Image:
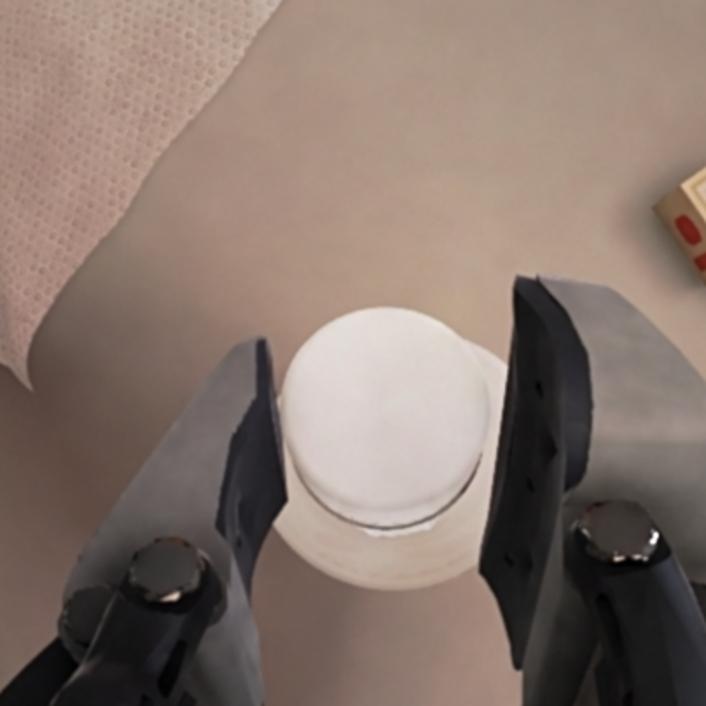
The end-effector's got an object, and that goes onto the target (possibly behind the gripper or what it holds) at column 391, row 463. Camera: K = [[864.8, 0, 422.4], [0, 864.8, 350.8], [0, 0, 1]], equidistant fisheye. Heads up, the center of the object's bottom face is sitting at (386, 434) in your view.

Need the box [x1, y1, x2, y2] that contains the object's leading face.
[290, 342, 483, 530]
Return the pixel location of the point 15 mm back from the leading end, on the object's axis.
(384, 413)
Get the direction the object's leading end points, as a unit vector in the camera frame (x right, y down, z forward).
[-0.02, 0.30, 0.95]
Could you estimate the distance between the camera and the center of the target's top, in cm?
15.0 cm
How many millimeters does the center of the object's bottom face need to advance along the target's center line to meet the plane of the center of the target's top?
Can't tell exactly from nearly end-on: probably 1 to 17 mm. A look from the side would help.
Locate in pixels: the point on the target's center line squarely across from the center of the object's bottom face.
(392, 465)
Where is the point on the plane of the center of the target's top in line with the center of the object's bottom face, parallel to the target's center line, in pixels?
(386, 433)
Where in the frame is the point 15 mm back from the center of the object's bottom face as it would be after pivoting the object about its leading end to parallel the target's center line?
(386, 436)
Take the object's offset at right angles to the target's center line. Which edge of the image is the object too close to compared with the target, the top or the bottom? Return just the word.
top
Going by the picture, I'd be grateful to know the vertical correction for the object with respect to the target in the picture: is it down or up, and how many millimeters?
Down, 5.2 mm
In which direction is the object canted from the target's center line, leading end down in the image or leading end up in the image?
down
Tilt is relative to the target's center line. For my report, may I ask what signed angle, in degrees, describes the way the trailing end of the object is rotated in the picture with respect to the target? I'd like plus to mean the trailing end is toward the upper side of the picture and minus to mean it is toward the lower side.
+13°
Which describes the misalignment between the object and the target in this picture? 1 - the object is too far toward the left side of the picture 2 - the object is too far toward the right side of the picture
1
